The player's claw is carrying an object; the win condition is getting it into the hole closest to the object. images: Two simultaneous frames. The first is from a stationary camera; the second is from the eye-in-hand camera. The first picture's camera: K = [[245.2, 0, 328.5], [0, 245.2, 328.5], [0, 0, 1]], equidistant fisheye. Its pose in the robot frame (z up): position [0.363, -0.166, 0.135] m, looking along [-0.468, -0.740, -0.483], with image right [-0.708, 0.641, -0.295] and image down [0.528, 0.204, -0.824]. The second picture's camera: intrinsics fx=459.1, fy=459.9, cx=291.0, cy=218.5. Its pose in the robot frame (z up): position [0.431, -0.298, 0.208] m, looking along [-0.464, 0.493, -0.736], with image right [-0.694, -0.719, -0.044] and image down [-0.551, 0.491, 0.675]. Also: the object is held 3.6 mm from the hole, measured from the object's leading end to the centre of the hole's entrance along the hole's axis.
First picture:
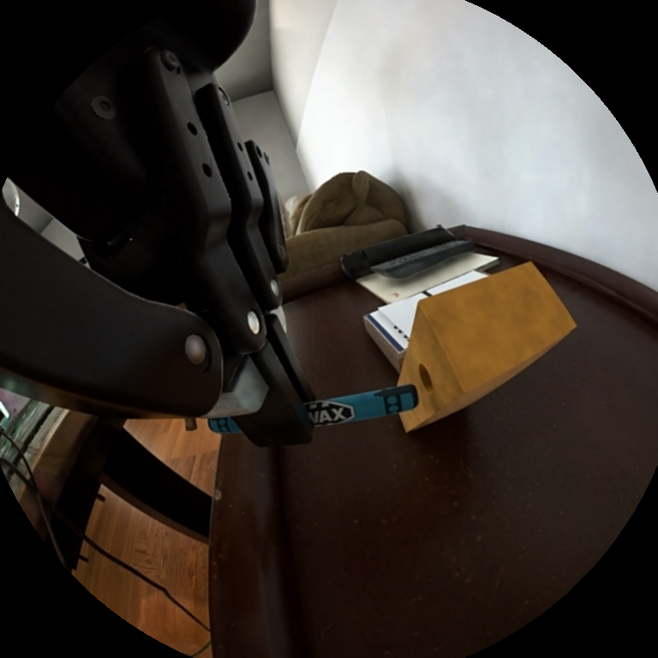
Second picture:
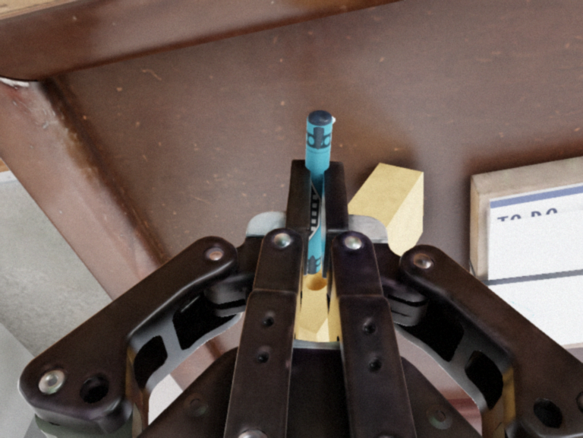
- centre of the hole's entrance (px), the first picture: [425, 378]
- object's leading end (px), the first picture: [417, 394]
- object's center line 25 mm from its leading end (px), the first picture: [339, 409]
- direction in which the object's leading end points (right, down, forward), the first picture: [0.96, -0.22, -0.17]
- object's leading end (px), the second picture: [311, 269]
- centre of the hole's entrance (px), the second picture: [316, 281]
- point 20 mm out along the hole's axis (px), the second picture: [309, 249]
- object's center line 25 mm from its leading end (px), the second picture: [313, 228]
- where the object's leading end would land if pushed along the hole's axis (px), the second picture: [312, 275]
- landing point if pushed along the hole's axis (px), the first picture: [428, 390]
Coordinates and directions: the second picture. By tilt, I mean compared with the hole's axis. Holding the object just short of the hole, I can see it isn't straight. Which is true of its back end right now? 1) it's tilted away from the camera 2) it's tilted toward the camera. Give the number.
2
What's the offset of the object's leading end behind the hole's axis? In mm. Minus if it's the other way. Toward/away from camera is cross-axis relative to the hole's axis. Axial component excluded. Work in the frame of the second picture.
4
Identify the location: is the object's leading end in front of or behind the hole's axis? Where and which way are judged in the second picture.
behind
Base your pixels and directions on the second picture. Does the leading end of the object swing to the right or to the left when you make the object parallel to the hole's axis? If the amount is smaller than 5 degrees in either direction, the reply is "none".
right
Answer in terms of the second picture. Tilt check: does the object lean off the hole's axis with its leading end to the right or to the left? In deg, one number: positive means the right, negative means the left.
-10
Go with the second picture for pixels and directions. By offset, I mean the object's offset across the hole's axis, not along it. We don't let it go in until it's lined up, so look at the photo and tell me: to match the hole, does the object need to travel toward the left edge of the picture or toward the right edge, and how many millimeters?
Toward the right edge, 1 mm
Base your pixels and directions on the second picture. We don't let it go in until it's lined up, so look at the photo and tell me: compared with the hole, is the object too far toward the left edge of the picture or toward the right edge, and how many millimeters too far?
Toward the left edge, 1 mm
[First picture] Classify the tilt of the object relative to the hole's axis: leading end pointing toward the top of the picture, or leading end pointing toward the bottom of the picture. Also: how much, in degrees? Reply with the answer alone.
9 degrees down
